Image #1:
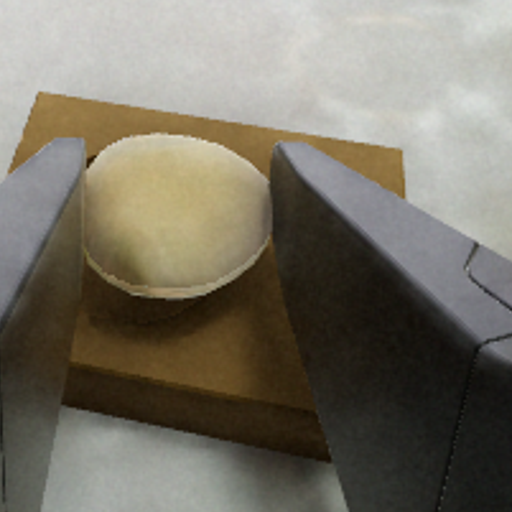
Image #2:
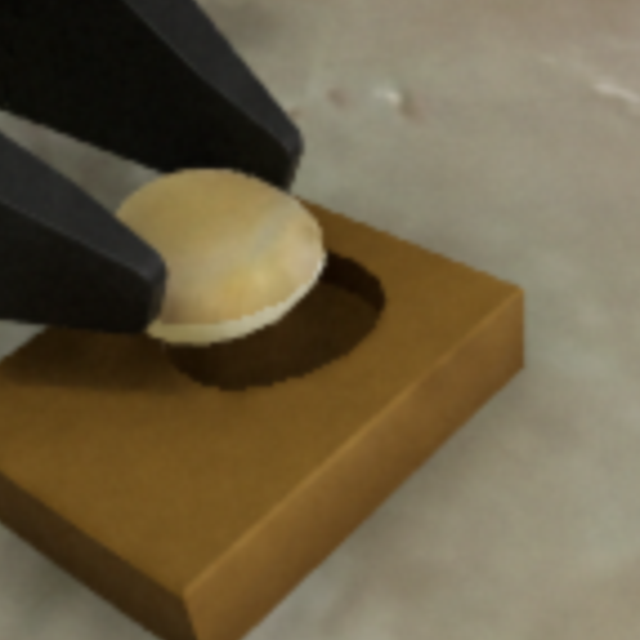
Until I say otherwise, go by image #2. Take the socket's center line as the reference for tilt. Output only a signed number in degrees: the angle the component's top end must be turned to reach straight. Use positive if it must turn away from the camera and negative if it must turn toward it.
5

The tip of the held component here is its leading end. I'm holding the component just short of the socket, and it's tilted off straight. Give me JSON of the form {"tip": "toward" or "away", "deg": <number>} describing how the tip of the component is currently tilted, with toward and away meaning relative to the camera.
{"tip": "away", "deg": 5}

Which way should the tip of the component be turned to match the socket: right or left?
Right

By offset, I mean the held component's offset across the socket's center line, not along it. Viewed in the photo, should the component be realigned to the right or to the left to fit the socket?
Right

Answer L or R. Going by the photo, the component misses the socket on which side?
L

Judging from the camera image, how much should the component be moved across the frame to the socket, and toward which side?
6.1 mm toward the right
